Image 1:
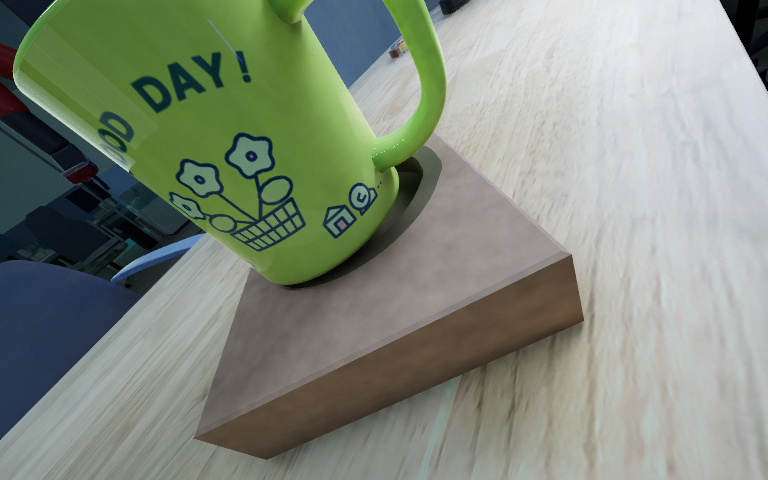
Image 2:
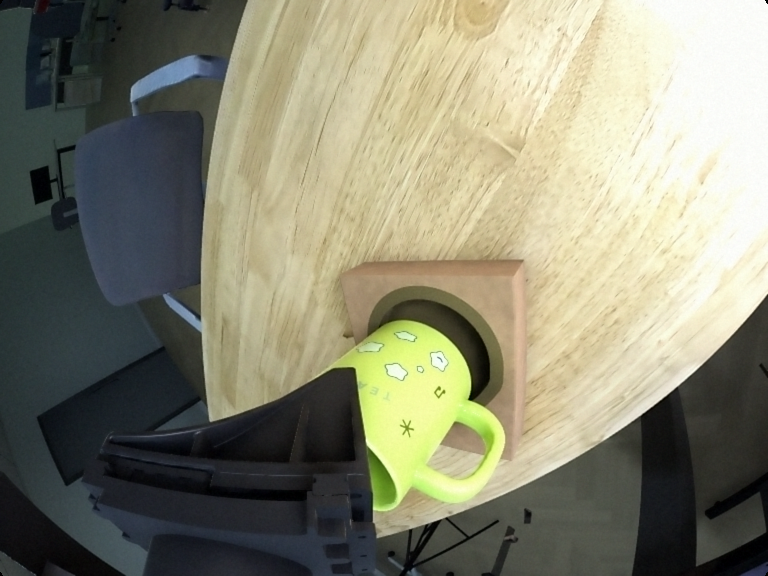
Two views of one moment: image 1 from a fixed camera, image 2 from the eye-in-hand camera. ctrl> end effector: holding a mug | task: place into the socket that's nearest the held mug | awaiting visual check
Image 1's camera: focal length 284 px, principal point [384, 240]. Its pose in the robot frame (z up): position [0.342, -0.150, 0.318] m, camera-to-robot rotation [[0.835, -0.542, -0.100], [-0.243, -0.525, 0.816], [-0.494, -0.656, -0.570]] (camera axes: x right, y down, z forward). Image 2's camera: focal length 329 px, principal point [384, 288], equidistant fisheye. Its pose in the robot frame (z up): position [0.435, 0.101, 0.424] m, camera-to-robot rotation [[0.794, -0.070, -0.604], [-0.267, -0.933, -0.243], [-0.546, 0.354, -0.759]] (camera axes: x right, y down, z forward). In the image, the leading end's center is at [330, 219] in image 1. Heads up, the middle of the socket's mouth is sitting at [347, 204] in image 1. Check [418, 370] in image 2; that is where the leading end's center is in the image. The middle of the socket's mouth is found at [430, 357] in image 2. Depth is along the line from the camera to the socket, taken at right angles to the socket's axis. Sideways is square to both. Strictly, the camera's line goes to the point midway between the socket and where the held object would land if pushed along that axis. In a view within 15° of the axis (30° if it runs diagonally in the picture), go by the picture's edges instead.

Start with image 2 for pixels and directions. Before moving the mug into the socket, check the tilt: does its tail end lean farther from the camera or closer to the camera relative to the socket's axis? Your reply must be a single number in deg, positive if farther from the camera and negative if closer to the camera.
+0.8
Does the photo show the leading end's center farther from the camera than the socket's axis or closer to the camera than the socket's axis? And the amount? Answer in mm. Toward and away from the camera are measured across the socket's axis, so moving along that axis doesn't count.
Farther, 14.1 mm
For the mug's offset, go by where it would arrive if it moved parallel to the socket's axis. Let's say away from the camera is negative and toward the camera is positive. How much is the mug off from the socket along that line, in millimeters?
-14.1 mm
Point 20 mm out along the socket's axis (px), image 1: [325, 175]
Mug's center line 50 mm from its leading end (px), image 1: [256, 136]
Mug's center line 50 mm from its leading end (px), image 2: [379, 412]
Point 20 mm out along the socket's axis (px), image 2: [416, 373]
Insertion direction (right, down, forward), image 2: [0.55, -0.35, 0.76]
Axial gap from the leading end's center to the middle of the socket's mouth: 3.1 mm
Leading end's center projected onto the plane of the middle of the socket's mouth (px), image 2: [420, 367]
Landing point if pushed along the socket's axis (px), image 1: [333, 223]
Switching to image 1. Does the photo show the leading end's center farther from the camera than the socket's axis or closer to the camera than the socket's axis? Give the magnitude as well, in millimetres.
Closer, 7.2 mm
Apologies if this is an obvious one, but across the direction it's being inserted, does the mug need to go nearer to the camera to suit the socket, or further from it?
further
